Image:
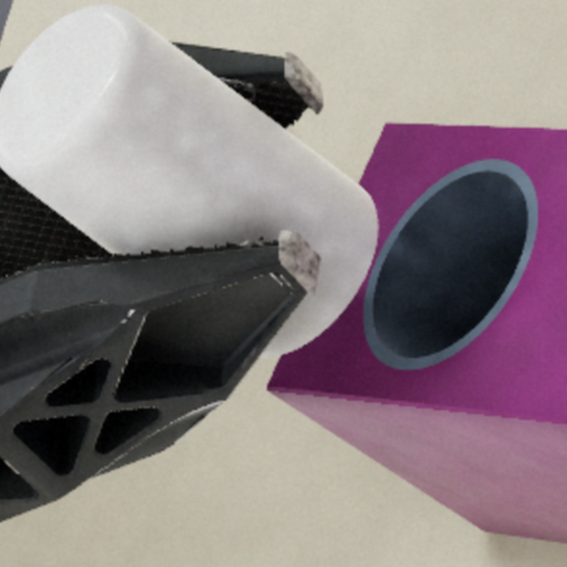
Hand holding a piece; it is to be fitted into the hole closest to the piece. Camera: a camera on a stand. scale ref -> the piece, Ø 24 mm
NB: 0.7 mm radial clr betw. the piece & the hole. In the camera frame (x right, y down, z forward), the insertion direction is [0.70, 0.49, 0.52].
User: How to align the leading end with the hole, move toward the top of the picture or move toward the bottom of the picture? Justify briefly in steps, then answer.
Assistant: Leading end at x=302, y=270, hole at x=449, y=263
Gap along the axis ≈ 16.4 mm
Pushed straight in, it lands at x=397, y=334
Its miss has a component of 87.2 px toward the bottom of the picture
Scale that way ≈ 8.35 px/mm
Offset = 87.2 / 8.35 = 10.4 mm
So: Up
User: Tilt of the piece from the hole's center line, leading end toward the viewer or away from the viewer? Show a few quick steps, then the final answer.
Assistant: If it were straight, the piece would be seen about 57° from end-on
It's seen about 56° from end-on
Its tail end leans 57 - 56 = 1° toward the viewer, so its leading end points away from the viewer
So: Away
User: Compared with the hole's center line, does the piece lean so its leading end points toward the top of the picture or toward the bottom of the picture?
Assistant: Down
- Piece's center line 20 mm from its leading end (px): x=188, y=184
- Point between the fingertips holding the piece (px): x=300, y=161
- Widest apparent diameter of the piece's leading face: 203 px
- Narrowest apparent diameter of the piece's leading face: 115 px
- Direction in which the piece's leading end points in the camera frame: [0.66, 0.52, 0.55]
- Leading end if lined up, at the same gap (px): x=354, y=198
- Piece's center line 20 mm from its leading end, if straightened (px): x=182, y=189
